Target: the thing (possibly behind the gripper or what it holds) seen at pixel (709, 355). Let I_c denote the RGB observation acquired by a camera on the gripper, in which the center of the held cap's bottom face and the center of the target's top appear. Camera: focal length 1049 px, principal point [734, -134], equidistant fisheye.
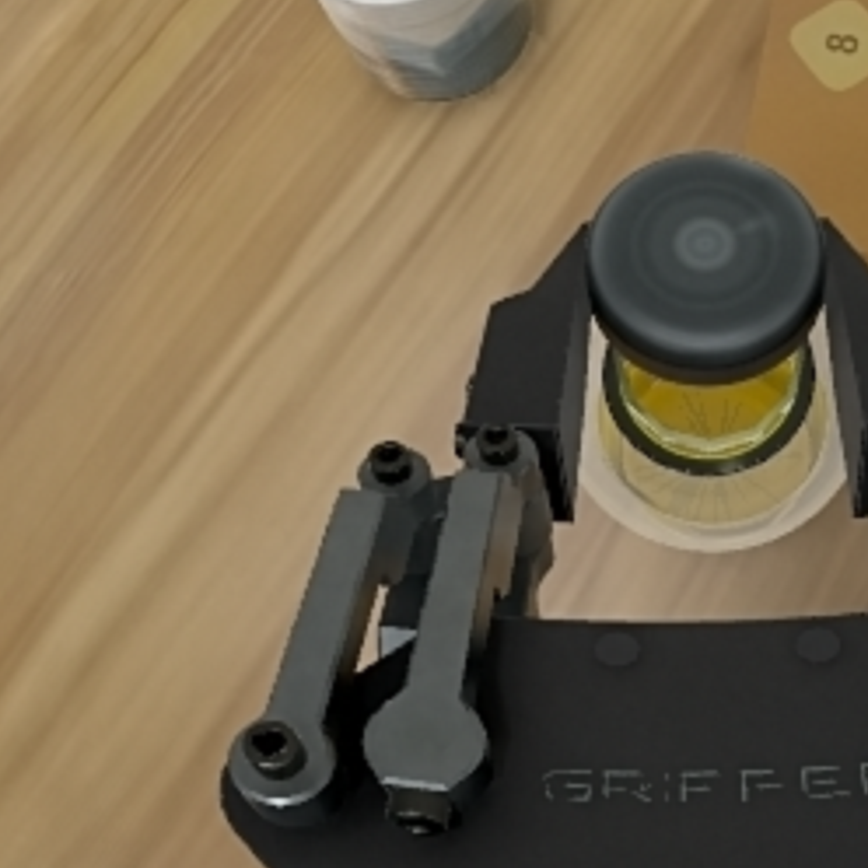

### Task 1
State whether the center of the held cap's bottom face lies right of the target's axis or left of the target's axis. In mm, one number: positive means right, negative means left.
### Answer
-0.4

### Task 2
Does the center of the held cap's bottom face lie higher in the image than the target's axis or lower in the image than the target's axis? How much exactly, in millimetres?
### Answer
Higher, 10.2 mm

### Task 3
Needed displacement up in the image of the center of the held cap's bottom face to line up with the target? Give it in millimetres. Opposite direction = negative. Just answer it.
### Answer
-10.2

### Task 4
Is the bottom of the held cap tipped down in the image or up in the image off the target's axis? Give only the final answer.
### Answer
Down
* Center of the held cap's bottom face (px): [706, 279]
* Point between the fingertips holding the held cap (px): [706, 230]
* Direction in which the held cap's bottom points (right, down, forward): [-0.01, 0.75, 0.66]
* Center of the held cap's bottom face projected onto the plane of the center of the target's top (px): [707, 303]
